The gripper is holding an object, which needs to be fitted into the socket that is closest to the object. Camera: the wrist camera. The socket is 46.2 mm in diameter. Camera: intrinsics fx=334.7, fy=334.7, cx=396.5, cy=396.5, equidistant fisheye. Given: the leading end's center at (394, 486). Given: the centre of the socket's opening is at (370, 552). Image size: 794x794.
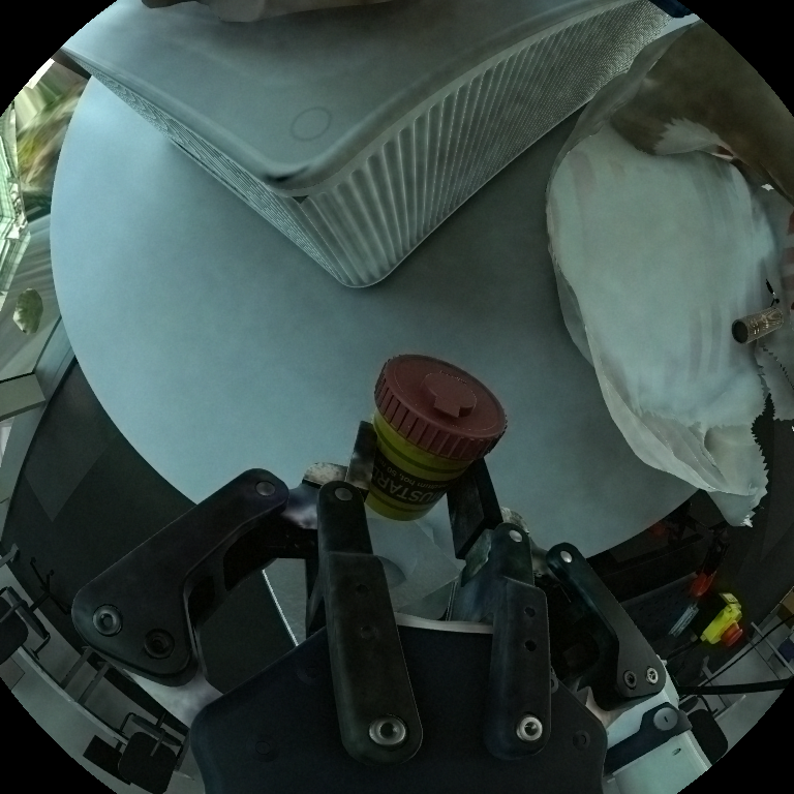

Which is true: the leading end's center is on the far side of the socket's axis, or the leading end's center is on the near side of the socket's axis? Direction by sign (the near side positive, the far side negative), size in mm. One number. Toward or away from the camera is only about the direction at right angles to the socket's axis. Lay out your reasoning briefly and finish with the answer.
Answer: Leading end at (394, 486), socket at (370, 552)
Gap along the axis ≈ 36.6 mm
Pushed straight in, it lands at (387, 537)
Its miss has a component of 17.0 px to the far side
Scale that way ≈ 1.54 px/mm
Offset = 17.0 / 1.54 = 11.0 mm
Answer: -11.0
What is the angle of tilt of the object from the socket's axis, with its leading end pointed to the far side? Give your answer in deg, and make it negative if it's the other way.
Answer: 5
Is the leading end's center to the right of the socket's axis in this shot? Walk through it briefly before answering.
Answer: Leading end at (394, 486), socket at (370, 552)
Gap along the axis ≈ 36.6 mm
Pushed straight in, it lands at (387, 537)
Its miss has a component of 15.7 px right
Scale that way ≈ 1.99 px/mm
Offset = 15.7 / 1.99 = 7.9 mm
Answer: yes
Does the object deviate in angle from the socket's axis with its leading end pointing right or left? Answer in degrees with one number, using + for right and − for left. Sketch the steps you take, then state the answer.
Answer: Leading end at (394, 486)
50 mm back along its center line: (443, 399)
If it were straight, that would be at (408, 385)
The difference has a component of 36.1 px right
At about 2.77 px/mm, that's 36.1 / 2.77 = 13.0 mm
Its back end leans asin(13.0 / 50) = 15° that way, so its leading end points left
Answer: -15
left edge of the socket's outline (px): (324, 545)
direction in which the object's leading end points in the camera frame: [-0.35, 0.78, 0.52]
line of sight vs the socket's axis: 35°
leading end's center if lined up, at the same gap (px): (374, 502)
